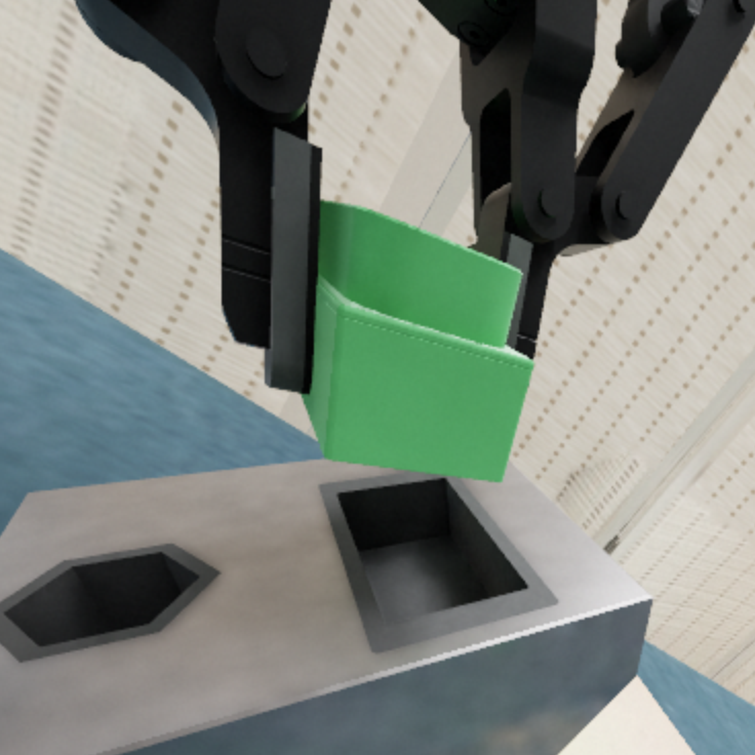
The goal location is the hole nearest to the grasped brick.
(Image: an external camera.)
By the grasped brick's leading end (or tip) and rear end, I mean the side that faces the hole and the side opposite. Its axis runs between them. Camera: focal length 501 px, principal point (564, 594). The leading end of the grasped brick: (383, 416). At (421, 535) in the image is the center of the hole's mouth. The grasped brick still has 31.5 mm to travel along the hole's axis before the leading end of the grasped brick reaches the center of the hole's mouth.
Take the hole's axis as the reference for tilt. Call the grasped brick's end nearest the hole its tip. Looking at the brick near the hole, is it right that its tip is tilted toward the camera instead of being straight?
Yes
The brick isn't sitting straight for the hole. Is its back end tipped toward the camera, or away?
Away
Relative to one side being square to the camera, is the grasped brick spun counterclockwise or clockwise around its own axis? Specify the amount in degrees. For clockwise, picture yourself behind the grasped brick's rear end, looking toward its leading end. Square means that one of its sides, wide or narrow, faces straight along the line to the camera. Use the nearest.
14° counterclockwise
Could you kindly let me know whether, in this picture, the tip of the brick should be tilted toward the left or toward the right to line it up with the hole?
The tip should be tilted toward the right.
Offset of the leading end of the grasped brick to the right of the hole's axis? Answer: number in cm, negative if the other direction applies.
-0.51
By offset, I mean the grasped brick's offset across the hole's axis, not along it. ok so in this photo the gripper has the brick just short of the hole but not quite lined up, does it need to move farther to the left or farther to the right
farther to the right
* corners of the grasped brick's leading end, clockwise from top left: (288, 362), (416, 391), (504, 483), (324, 460)
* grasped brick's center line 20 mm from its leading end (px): (397, 317)
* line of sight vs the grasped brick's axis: 75°
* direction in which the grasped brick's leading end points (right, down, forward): [-0.31, 0.83, 0.47]
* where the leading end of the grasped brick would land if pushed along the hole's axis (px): (401, 538)
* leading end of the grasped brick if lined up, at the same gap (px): (407, 414)
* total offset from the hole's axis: 0.52 cm
